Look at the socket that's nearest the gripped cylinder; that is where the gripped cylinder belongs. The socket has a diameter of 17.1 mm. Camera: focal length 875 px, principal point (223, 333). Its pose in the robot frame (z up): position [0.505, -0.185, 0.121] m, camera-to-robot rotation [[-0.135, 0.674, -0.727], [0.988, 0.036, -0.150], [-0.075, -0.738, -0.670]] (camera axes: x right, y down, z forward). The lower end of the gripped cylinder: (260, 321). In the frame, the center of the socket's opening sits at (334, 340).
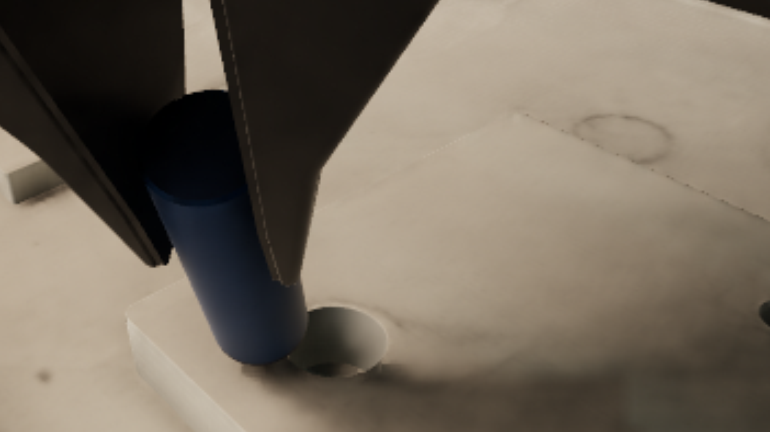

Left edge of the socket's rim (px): (282, 341)
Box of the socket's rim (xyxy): [283, 306, 386, 376]
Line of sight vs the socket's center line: 47°
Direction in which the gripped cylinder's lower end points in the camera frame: [0.16, 0.39, 0.91]
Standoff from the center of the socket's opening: 6.3 mm
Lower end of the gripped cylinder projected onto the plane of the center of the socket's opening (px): (261, 349)
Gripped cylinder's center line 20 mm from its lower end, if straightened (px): (253, 219)

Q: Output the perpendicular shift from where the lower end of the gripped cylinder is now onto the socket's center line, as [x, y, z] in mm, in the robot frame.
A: [-3.1, 11.9, 0.0]

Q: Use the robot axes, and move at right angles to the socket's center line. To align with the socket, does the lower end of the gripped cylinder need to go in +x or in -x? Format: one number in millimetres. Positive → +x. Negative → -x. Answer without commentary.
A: -3.1

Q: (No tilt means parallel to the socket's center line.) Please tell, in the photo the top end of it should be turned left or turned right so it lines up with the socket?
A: right

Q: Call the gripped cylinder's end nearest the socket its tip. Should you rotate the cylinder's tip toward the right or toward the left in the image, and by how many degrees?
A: Toward the left, 4°

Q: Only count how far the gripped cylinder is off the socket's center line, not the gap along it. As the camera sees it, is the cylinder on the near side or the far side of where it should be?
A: the near side

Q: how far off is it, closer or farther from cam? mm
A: closer, 2.0 mm

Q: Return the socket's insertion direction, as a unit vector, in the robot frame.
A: [0.00, 0.00, -1.00]

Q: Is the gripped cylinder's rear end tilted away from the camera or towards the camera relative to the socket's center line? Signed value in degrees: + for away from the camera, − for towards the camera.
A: -24

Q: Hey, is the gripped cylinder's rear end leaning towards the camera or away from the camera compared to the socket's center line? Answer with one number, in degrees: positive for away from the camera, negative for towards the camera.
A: -24
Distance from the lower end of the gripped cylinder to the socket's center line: 12.3 mm
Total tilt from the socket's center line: 25°
